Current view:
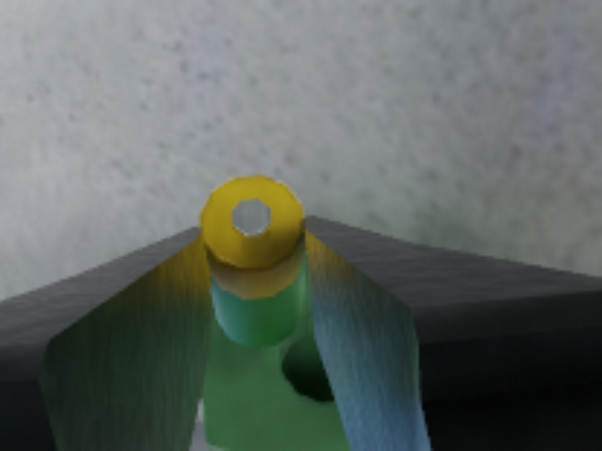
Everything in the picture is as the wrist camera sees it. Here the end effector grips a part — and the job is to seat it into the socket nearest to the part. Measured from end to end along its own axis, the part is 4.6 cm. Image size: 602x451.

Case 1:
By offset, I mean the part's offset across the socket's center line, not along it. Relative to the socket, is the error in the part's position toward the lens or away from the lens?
Away from the lens

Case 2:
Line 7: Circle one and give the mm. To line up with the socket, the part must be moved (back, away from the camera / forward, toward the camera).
Forward, toward the camera, 5.5 mm

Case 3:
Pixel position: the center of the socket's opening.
[327, 355]

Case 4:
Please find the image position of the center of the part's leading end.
[259, 308]

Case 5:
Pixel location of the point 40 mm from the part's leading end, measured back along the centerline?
[252, 230]

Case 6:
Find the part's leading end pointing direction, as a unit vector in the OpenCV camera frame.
[-0.05, 0.32, 0.95]

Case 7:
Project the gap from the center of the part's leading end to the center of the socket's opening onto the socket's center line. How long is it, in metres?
Unclear from nearly end-on: about 0.0000 to 0.0230 m. A side view would help.

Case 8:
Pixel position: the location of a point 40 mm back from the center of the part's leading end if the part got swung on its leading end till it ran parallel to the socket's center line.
[253, 233]

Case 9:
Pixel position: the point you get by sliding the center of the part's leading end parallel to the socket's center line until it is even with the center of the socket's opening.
[260, 327]
